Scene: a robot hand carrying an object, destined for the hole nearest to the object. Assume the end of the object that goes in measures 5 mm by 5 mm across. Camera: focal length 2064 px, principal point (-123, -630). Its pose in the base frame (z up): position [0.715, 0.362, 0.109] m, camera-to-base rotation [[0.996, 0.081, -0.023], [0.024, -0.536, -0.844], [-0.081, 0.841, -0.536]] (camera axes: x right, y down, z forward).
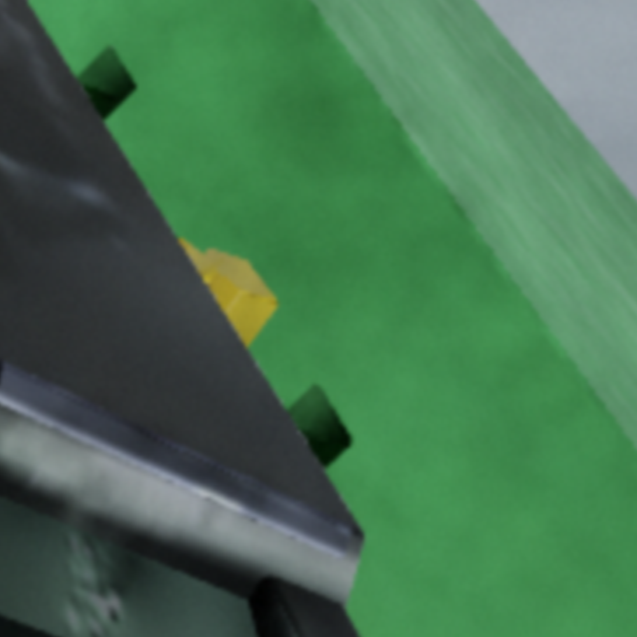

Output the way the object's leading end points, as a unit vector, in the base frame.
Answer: [0.75, -0.66, 0.04]
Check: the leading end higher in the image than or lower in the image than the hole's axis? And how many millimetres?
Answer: Higher, 7.9 mm
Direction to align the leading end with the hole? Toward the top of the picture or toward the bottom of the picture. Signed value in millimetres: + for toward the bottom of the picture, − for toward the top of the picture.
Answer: 7.9
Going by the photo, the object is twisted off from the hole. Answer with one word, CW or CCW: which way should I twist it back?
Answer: CW
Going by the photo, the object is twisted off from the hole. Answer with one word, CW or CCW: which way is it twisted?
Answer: CCW
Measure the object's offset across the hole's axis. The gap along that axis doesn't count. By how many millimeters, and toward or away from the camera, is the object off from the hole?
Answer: 1.6 mm toward the camera.
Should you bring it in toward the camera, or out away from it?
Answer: Out away from it
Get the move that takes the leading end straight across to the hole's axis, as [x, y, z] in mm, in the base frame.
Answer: [-2.6, -2.3, 7.3]
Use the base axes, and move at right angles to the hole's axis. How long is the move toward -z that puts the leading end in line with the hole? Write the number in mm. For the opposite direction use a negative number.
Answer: -7.3
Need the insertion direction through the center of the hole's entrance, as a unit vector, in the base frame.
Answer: [0.67, -0.74, 0.00]
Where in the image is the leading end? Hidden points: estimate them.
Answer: (246, 305)
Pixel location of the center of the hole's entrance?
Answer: (312, 433)
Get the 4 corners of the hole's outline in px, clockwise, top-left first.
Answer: (270, 424), (317, 380), (354, 442), (306, 486)
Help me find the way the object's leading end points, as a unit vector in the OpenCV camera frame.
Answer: [0.73, 0.44, 0.52]
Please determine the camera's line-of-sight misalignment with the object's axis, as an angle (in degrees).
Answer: 40°
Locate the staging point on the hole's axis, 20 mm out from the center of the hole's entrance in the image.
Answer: (178, 398)
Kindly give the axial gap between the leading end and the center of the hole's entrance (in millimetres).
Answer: 15.4 mm
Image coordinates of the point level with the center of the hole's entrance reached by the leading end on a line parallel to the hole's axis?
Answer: (345, 337)
